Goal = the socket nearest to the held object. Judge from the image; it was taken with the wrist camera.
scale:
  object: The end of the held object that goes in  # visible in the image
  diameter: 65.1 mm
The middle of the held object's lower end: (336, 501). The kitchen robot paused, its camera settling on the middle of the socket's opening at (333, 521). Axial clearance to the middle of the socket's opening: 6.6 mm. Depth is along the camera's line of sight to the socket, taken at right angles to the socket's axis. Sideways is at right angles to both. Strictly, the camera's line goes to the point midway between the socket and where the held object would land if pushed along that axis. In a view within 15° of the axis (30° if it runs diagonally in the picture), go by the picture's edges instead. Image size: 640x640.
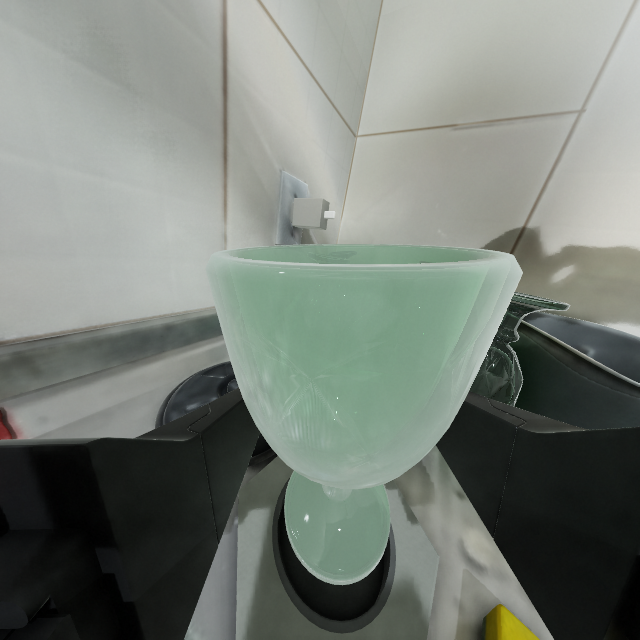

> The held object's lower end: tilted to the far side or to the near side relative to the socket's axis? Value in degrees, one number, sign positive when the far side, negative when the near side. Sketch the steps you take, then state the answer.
If it were straight, the held object would be seen about 29° from end-on
It's seen about 23° from end-on
Its top leans 29 - 23 = 6° to the near side, so its lower end points to the far side
Answer: 6
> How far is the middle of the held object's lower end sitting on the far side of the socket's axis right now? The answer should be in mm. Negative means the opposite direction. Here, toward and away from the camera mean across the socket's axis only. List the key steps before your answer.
Lower end at (336, 501), socket at (333, 521)
Gap along the axis ≈ 6.6 mm
Pushed straight in, it lands at (334, 507)
Its miss has a component of 11.8 px to the far side
Scale that way ≈ 1.84 px/mm
Offset = 11.8 / 1.84 = 6.4 mm
Answer: 6.4
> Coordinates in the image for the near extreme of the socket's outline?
(306, 605)
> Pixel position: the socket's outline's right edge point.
(390, 562)
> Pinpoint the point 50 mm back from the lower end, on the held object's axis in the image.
(338, 451)
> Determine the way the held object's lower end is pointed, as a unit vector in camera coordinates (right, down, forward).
[0.01, 0.92, 0.40]
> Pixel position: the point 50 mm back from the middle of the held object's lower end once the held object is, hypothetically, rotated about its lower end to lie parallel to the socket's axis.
(353, 448)
